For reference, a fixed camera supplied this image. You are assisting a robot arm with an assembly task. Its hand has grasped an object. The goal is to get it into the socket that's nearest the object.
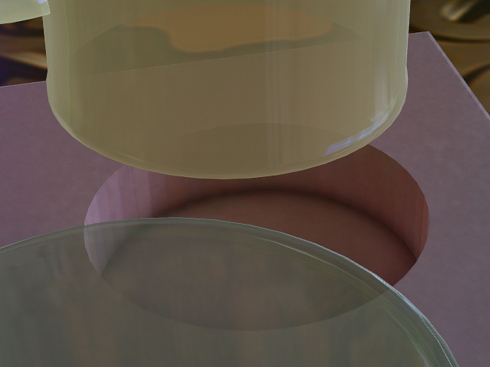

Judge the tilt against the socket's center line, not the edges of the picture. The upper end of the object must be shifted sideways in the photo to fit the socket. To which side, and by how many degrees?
Left, 2°
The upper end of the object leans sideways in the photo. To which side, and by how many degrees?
Right, 2°
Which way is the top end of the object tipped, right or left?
It's tipped right.
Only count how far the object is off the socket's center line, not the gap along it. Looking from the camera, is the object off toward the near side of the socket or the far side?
Far side
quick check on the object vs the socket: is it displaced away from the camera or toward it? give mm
away from the camera, 4.9 mm
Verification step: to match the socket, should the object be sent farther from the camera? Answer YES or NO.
NO
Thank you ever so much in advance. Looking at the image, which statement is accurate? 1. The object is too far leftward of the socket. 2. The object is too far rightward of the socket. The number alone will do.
1
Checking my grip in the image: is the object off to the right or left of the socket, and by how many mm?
Left, 4.7 mm
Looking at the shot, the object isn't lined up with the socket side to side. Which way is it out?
Left
